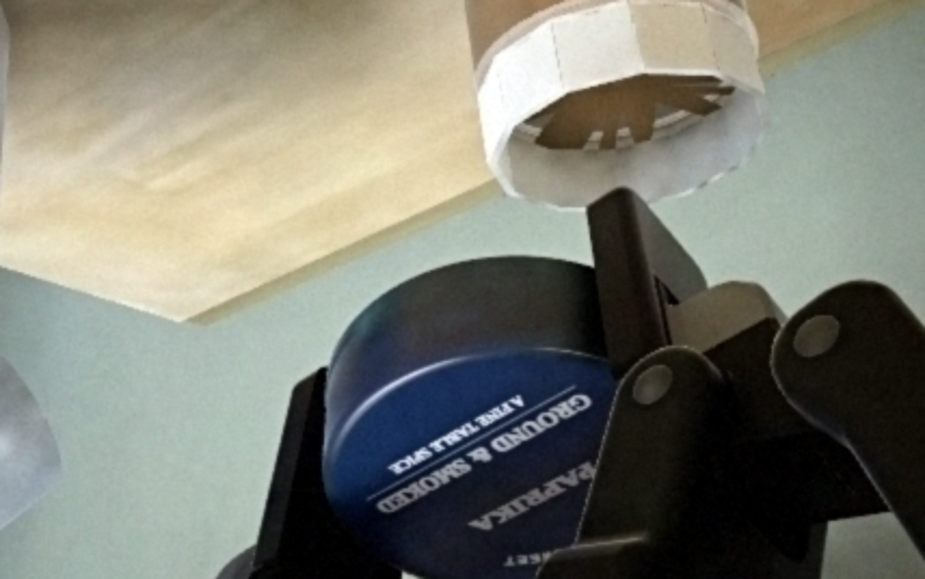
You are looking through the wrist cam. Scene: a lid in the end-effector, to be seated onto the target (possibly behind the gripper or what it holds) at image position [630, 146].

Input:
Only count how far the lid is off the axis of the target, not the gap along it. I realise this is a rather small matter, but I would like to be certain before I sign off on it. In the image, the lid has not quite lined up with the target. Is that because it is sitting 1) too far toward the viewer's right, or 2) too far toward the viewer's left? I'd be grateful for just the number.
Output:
2
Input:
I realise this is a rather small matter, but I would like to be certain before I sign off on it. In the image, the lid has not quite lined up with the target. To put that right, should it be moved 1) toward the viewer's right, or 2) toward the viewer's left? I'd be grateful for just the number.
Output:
1
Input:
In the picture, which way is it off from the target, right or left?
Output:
left
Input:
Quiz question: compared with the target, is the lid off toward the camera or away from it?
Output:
Toward it
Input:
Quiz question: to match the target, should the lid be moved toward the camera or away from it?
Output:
Away from it
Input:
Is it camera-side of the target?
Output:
Yes.
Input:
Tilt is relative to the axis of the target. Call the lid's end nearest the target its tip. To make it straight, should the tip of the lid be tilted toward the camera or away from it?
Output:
The tip should be tilted 24° toward the camera.
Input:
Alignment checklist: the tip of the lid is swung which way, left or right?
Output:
right
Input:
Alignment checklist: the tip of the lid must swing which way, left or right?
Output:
left
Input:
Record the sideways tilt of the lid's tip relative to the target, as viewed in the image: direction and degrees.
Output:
Right, 2°
